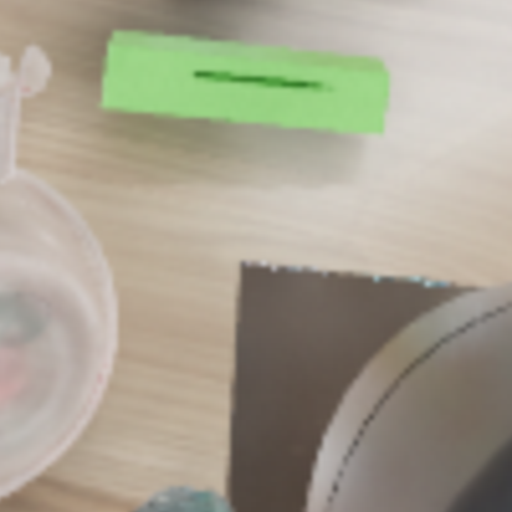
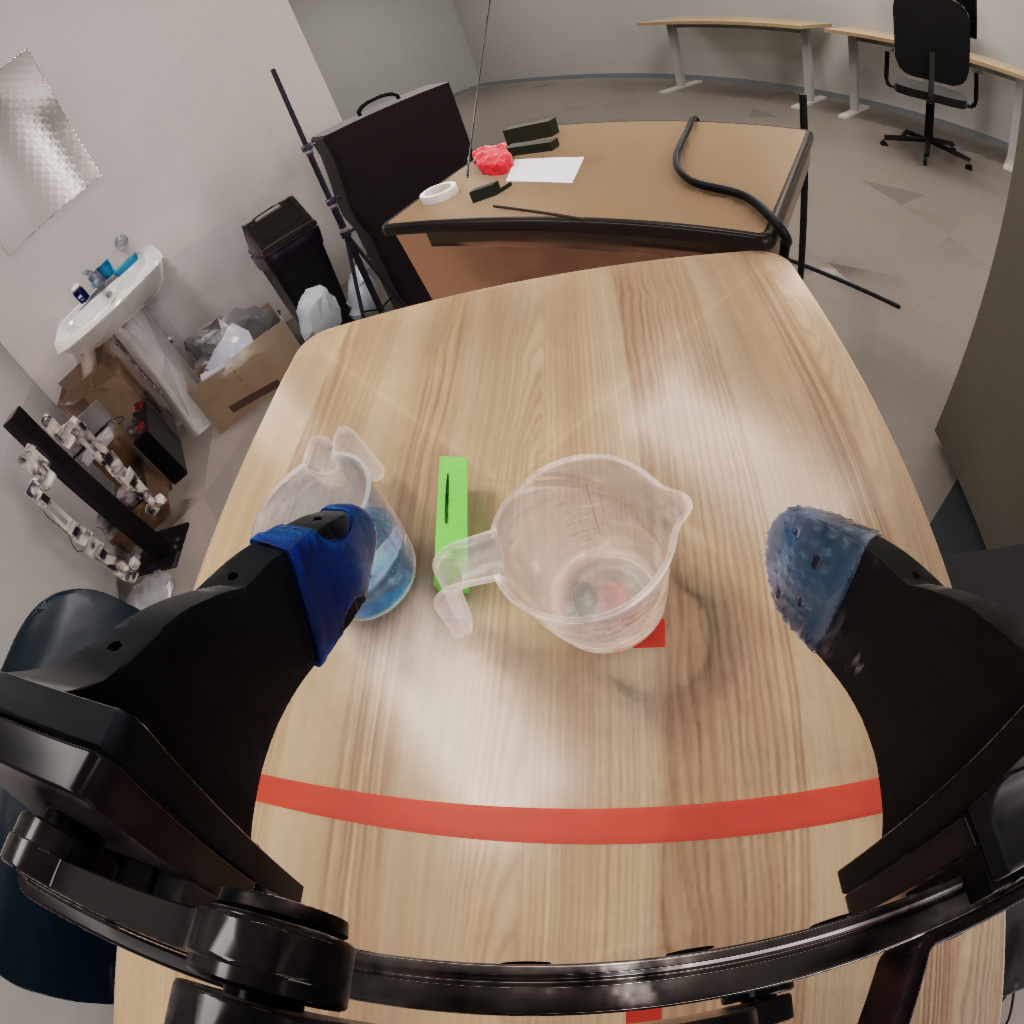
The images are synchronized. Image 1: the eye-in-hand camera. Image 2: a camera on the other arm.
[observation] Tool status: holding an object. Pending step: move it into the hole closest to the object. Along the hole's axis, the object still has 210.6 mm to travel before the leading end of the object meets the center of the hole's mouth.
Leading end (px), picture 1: (362, 274)
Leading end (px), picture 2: (468, 166)
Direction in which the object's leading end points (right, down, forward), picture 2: [-0.13, 0.63, 0.76]
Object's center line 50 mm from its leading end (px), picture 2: (480, 60)
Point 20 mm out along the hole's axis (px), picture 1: (267, 93)

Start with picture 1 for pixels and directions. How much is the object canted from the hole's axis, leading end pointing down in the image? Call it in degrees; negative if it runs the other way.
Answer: 1
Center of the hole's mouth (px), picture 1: (264, 81)
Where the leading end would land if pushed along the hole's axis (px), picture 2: (439, 488)
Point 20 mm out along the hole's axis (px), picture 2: (448, 476)
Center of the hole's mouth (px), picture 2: (447, 497)
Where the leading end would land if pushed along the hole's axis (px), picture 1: (289, 67)

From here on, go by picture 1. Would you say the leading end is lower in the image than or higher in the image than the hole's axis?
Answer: Higher

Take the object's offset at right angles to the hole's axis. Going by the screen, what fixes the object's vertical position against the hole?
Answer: Bring it lower
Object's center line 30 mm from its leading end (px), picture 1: (379, 332)
